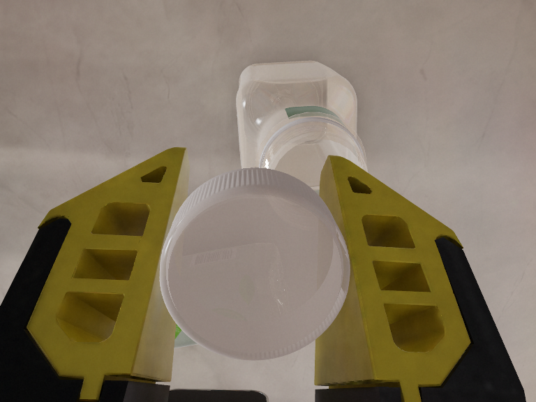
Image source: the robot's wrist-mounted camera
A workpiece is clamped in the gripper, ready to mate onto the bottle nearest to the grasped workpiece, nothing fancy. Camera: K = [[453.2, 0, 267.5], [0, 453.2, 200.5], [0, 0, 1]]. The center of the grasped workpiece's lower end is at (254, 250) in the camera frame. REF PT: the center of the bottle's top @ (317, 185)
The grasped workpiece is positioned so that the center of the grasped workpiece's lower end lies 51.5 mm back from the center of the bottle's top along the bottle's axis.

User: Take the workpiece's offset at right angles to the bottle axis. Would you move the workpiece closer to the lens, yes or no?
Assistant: No
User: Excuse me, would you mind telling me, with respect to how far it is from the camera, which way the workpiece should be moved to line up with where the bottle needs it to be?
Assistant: Farther from the camera
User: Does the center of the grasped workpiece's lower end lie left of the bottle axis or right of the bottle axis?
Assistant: left
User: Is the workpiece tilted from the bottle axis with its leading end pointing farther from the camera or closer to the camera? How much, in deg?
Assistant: farther, 5.5 degrees
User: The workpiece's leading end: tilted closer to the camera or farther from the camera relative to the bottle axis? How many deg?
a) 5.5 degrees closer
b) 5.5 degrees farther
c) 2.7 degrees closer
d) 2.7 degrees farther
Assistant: b
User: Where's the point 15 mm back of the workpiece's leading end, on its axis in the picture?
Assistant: (255, 278)
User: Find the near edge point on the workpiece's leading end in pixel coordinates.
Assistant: (233, 170)
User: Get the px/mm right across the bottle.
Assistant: 2.9
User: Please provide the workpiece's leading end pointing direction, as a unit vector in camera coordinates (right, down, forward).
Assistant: [-0.05, -0.28, 0.96]
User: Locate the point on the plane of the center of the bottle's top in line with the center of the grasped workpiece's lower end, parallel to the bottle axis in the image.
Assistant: (252, 178)
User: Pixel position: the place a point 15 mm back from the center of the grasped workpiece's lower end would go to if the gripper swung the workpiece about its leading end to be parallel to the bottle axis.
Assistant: (255, 285)
